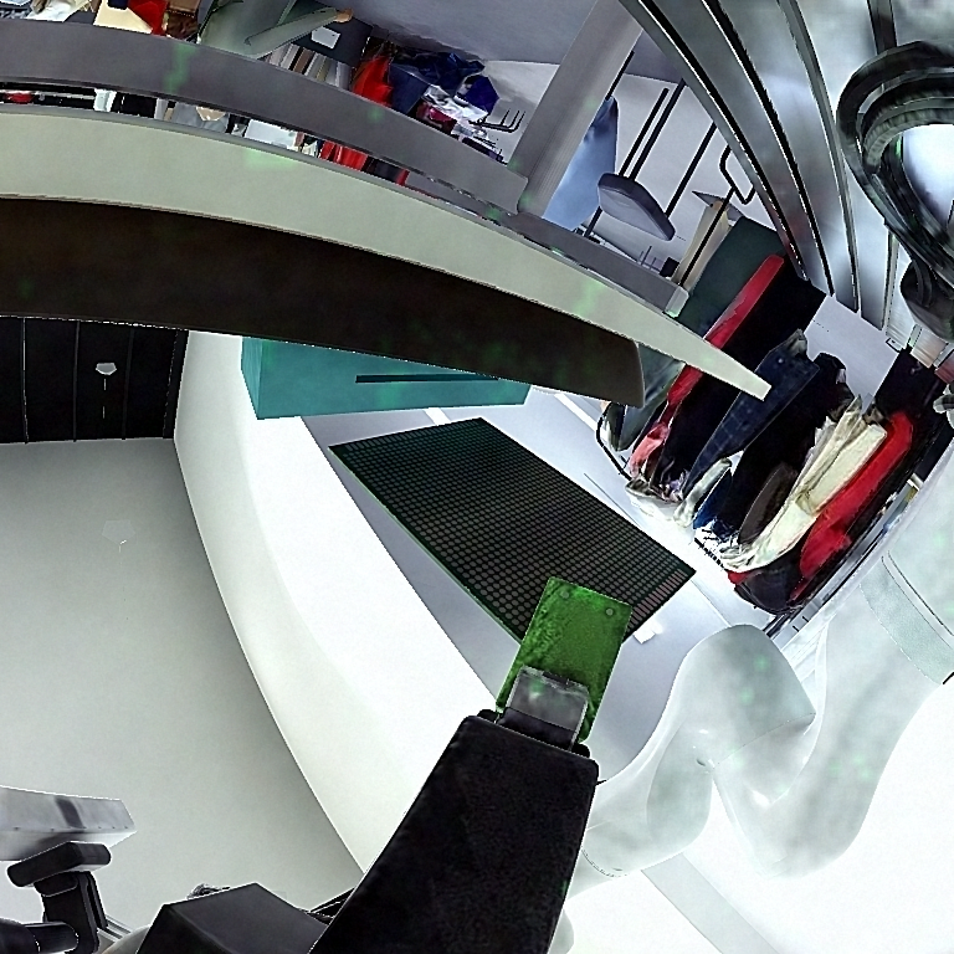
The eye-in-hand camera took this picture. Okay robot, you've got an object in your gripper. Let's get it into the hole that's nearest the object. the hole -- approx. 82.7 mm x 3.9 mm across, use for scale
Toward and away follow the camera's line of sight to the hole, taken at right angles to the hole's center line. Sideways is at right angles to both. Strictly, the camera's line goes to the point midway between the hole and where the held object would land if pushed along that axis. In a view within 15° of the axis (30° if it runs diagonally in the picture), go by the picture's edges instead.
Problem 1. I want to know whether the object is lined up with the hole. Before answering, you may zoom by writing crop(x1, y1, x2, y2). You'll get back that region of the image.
crop(180, 240, 770, 830)
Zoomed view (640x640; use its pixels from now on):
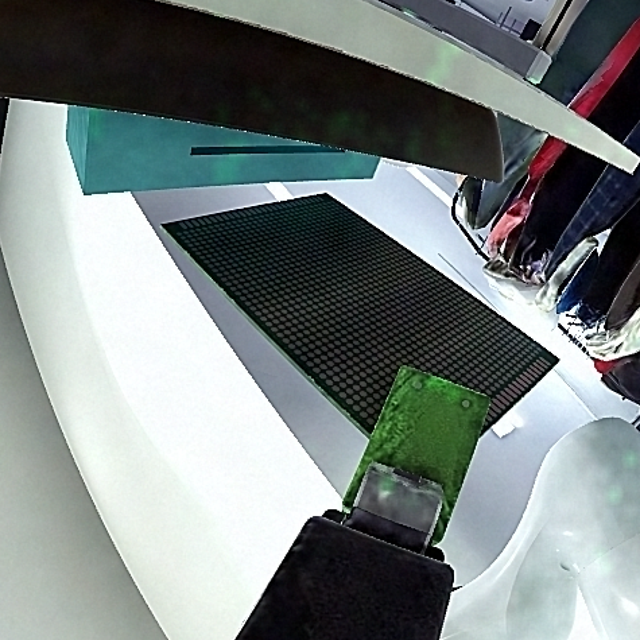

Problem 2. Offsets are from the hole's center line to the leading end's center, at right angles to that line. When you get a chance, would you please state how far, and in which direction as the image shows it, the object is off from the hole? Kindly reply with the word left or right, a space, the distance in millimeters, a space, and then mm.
left 23.1 mm

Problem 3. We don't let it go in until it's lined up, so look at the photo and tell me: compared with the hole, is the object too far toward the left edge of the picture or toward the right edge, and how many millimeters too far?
Toward the left edge, 23.1 mm

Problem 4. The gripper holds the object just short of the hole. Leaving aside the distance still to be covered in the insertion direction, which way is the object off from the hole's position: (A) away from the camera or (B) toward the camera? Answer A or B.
B

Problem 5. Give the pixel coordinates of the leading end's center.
[252, 207]

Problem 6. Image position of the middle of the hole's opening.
[275, 149]

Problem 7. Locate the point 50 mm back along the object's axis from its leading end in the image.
[339, 278]

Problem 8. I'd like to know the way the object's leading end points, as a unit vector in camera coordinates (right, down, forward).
[-0.66, -0.52, 0.54]

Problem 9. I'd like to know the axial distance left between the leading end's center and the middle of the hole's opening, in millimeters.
35.8 mm

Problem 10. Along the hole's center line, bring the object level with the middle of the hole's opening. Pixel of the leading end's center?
[217, 161]
